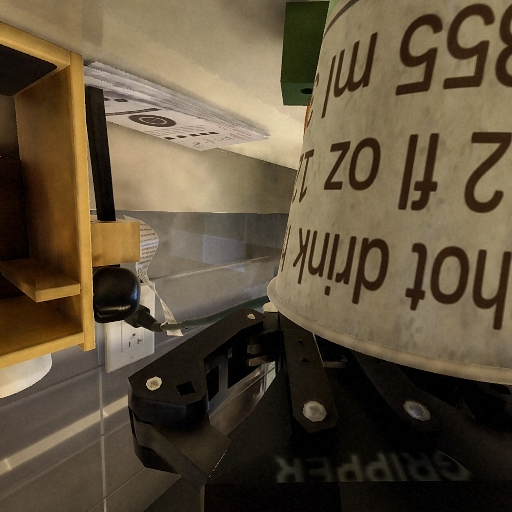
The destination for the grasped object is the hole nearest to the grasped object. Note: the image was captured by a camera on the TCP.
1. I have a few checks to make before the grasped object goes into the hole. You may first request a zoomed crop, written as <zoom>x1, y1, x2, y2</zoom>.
<zoom>250, 50, 350, 150</zoom>
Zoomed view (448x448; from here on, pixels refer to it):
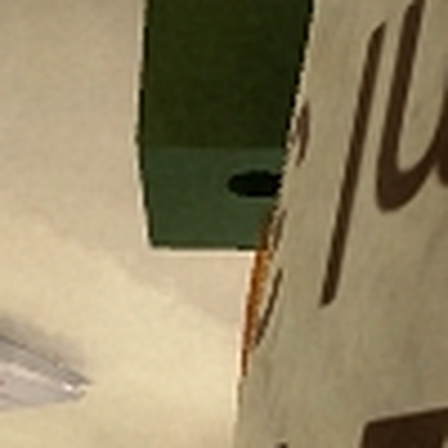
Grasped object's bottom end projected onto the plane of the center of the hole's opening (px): (282, 191)
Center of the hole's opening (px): (258, 184)
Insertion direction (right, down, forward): [0.06, -0.98, -0.18]
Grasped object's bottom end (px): (281, 208)
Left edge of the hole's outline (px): (225, 184)
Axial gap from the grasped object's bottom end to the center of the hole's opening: 1.6 mm
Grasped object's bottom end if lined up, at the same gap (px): (256, 201)
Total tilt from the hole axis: 6 degrees
